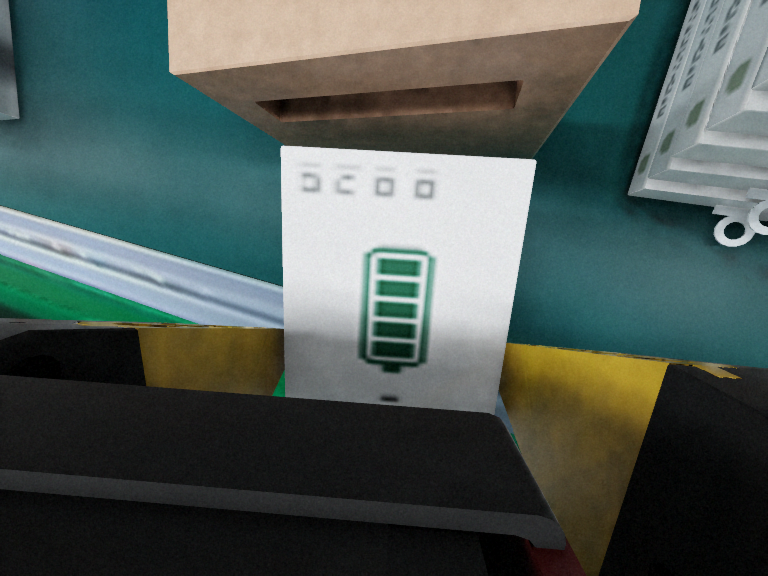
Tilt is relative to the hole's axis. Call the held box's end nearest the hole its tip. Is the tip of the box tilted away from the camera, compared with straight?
No
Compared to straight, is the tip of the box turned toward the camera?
Yes
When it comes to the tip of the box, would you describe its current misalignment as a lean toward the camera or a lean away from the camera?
Toward
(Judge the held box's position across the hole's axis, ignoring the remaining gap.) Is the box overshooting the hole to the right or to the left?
right
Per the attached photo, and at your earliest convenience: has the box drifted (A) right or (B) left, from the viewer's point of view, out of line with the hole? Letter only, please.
A
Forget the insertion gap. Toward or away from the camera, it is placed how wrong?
Too far away from the camera
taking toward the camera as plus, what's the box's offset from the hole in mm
-2.6 mm
